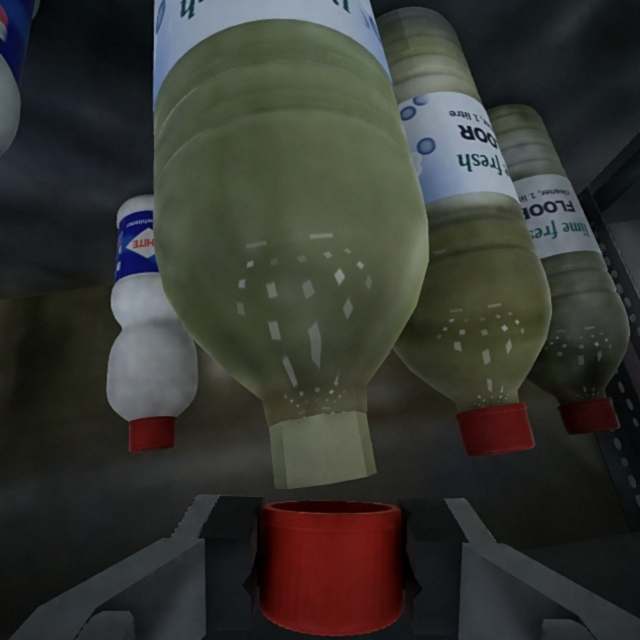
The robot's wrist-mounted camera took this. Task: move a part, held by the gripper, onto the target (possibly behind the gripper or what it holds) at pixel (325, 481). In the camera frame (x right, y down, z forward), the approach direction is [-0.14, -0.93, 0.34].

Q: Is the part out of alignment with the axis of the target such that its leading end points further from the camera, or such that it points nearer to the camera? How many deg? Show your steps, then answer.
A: Leading end at (331, 506)
10 mm back along its center line: (330, 558)
If it were straight, that would be at (338, 557)
The difference has a component of 0.2 px nearer to the camera
At about 1.17 px/mm, that's 0.2 / 1.17 = 0.2 mm
Its rear end leans asin(0.2 / 10) = 1° that way, so its leading end points further from the camera
Answer: further, 1°
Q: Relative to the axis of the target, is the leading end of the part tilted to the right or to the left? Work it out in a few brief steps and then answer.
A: Leading end at (331, 506)
10 mm back along its center line: (330, 558)
If it were straight, that would be at (338, 557)
The difference has a component of 7.1 px to the left
At about 4.71 px/mm, that's 7.1 / 4.71 = 1.5 mm
Its rear end leans asin(1.5 / 10) = 9° that way, so its leading end points to the right
Answer: right
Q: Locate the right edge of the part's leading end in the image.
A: (401, 507)
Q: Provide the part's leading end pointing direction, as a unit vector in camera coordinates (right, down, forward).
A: [0.01, -0.93, 0.36]
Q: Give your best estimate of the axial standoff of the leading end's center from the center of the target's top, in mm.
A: 4.8 mm
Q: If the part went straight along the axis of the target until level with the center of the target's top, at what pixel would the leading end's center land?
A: (327, 482)
